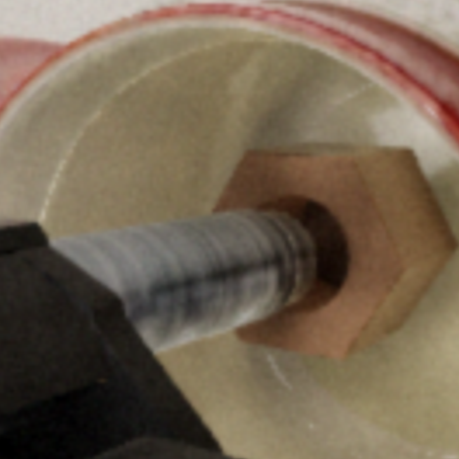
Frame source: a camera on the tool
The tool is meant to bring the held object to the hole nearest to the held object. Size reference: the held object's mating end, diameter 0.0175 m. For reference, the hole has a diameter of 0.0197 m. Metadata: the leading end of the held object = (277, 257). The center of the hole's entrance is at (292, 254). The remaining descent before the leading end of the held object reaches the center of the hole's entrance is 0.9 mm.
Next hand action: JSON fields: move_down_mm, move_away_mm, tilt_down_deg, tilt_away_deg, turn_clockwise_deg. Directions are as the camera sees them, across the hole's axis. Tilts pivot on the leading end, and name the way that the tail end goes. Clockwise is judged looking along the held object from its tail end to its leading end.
{"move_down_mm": 0.2, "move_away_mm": -2.2, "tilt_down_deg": 2, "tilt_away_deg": -2, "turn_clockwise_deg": 0}
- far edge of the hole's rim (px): (241, 270)
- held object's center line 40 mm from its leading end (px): (130, 292)
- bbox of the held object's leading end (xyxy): [237, 211, 320, 303]
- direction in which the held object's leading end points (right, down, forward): [0.64, -0.11, 0.76]
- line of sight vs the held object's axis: 30.3°
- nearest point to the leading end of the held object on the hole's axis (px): (289, 255)
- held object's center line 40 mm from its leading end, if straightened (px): (143, 299)
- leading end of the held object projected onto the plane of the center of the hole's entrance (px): (280, 256)
